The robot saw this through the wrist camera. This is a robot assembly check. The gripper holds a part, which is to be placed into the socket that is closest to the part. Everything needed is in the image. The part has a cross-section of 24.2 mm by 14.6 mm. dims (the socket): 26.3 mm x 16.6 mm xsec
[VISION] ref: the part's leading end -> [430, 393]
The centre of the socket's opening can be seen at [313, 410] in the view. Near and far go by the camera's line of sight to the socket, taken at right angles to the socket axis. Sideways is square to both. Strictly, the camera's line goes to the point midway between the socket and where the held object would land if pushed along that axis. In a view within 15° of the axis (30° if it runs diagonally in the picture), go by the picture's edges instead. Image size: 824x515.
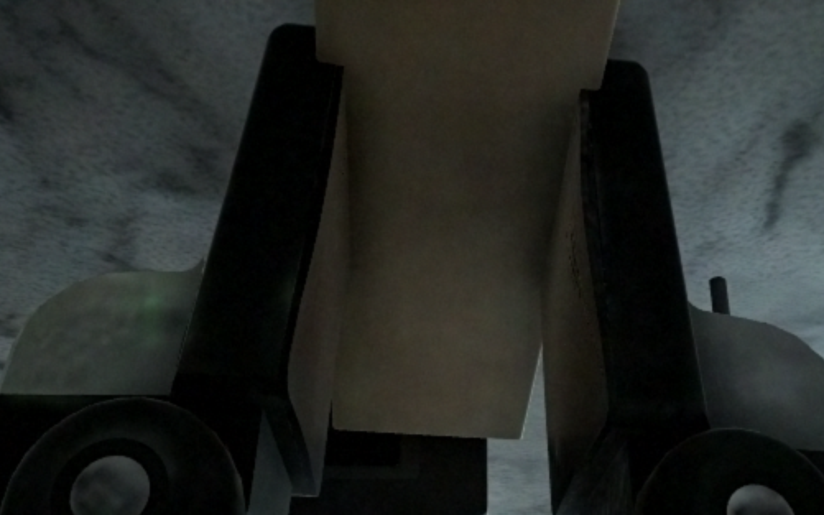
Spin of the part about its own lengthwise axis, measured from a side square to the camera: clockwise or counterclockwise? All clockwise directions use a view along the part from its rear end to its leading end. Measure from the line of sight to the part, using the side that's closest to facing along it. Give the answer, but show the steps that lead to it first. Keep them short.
Across its leading end, its midline runs from [339, 388] to [519, 399]
Square to the camera, that would run from [339, 386] to [519, 401]
So it's rolled about 2° counterclockwise
=> Counterclockwise
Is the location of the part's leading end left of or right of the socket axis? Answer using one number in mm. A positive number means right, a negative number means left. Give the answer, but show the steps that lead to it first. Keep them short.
Leading end at [430, 393], socket at [313, 410]
Gap along the axis ≈ 10.8 mm
Pushed straight in, it lands at [435, 418]
Its miss has a component of 108.1 px right
Scale that way ≈ 6.86 px/mm
Offset = 108.1 / 6.86 = 15.8 mm
=> 15.8
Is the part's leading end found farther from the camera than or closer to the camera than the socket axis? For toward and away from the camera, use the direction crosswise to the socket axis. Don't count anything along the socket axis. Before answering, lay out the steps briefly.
Leading end at [430, 393], socket at [313, 410]
Gap along the axis ≈ 10.8 mm
Pushed straight in, it lands at [435, 418]
Its miss has a component of 58.4 px closer to the camera
Scale that way ≈ 6.35 px/mm
Offset = 58.4 / 6.35 = 9.2 mm
=> Closer
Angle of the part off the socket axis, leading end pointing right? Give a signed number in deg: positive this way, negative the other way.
-16
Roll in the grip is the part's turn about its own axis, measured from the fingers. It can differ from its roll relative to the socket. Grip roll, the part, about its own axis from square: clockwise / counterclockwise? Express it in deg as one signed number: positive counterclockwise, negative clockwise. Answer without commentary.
0
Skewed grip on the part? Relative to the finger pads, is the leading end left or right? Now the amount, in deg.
0°
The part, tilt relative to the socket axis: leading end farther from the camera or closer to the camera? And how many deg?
17° closer
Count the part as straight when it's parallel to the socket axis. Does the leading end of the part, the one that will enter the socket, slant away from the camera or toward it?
toward
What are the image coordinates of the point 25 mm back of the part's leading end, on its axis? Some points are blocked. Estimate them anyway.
[443, 244]
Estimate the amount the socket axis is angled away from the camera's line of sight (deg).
23
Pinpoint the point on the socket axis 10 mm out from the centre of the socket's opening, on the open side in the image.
[297, 387]
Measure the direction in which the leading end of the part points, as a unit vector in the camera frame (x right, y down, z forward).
[-0.10, 0.73, 0.68]
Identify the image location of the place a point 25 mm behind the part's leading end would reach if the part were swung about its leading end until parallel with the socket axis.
[412, 313]
